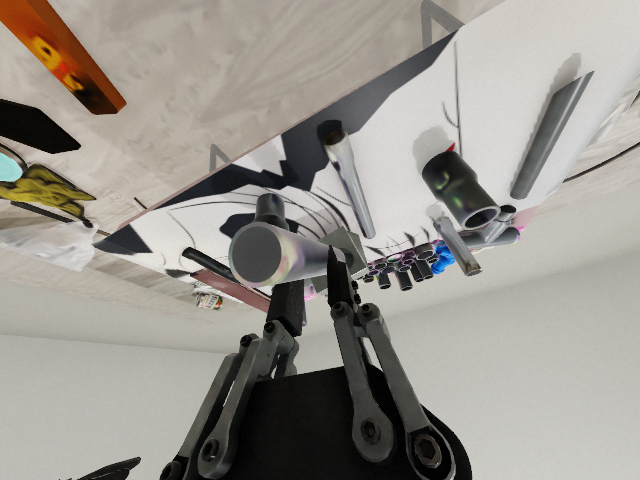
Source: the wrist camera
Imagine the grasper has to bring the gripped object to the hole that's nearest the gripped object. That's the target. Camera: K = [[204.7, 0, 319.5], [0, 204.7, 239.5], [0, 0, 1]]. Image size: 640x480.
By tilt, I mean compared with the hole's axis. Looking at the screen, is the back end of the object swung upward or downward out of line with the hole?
downward

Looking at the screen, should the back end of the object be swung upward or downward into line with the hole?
upward

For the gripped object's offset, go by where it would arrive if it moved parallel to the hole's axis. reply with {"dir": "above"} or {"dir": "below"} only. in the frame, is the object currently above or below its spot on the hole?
{"dir": "below"}

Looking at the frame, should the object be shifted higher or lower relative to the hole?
Higher

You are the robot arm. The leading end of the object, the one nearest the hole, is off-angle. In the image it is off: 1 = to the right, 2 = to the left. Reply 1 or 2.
2
